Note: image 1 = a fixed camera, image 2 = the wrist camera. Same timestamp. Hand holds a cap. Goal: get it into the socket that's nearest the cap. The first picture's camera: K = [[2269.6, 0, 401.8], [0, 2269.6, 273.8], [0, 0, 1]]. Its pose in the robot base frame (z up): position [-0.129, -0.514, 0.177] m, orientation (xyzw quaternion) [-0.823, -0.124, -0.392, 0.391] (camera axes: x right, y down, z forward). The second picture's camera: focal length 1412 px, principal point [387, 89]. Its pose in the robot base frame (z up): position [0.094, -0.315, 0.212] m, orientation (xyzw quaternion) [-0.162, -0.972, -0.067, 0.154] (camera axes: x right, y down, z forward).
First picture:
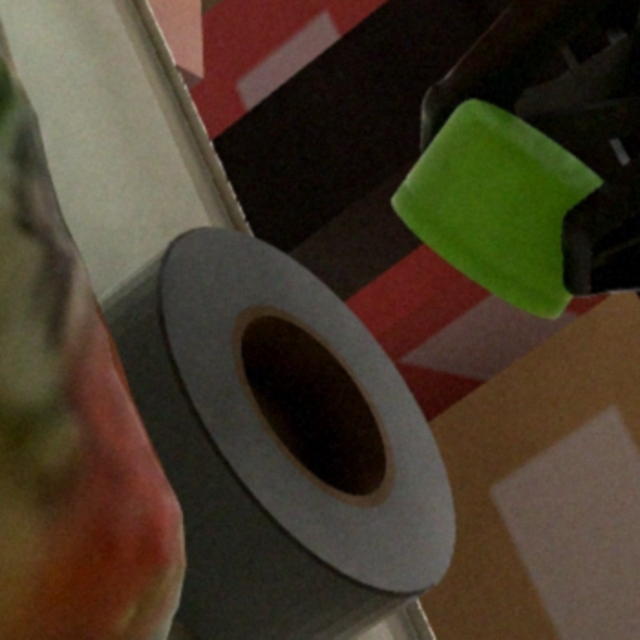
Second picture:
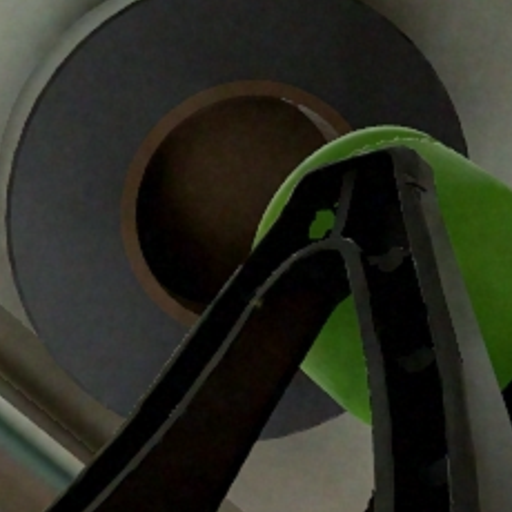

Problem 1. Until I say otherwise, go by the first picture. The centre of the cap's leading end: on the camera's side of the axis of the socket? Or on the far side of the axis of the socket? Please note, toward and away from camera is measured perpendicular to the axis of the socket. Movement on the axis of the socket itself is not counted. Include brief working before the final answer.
The first picture: leading end at [473, 259], socket at [315, 404]
The second picture: leading end at [362, 246], socket at [252, 210]
Let g be the gap along the axis, d the offset away from the first picture's camera, and s the offset downward in the first picture
s ≈ -3.7 mm
In the first picture it looks 30.9 mm out along the axis: 0.9 g + 0.45 d = 30.9
In the second picture it looks -3.9 mm across the axis (down is positive): 0.96 d + 0.3 s = -3.9
Solving: g = 35.8 mm, d = -2.9 mm
Answer: camera's side

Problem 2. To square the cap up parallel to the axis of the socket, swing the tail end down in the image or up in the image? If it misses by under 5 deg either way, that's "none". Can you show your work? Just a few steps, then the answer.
Leading end at [473, 259]
10 mm back along its center line: [513, 203]
If it were straight, that would be at [526, 221]
The difference has a component of 21.5 px up in the image
At about 6.97 px/mm, that's 21.5 / 6.97 = 3.1 mm
Its tail end leans asin(3.1 / 10) = 18° that way, so its leading end points down in the image
Answer: down

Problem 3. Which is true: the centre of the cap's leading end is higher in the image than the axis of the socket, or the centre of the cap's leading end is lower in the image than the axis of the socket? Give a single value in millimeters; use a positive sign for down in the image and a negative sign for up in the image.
-3.7

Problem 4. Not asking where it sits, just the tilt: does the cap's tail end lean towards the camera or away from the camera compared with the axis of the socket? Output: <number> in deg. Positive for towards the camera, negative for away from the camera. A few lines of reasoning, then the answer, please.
If it were straight, the cap would be seen about 69° from end-on
It's seen about 79° from end-on
Its tail end leans 79 - 69 = 10° away from the camera, so its leading end points towards the camera
Answer: -10

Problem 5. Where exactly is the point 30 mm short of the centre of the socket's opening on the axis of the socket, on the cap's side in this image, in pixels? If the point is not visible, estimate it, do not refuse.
[463, 297]

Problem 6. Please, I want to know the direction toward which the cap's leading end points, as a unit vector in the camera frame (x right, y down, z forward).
[-0.56, 0.79, 0.22]

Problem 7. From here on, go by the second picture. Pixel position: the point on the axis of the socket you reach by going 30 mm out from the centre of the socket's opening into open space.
[311, 251]

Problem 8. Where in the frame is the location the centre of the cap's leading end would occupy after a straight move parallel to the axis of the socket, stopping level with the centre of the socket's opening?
[283, 198]

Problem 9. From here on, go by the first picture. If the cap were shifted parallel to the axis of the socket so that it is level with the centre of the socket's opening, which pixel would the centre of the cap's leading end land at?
[293, 390]

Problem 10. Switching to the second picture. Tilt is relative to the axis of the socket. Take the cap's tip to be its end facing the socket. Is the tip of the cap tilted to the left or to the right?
The tip is tilted to the left.

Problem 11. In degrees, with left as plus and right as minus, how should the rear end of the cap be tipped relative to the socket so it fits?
+14°
